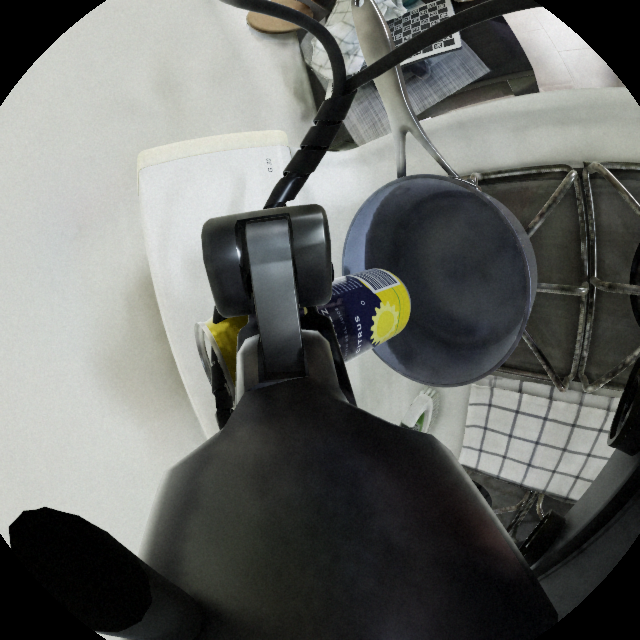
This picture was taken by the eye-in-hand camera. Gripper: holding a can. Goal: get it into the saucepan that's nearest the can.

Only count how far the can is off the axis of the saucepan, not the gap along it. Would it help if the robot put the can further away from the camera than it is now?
No
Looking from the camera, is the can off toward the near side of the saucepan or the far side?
Far side
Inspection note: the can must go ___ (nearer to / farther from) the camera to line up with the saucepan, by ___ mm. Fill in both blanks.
Nearer to, 34.3 mm
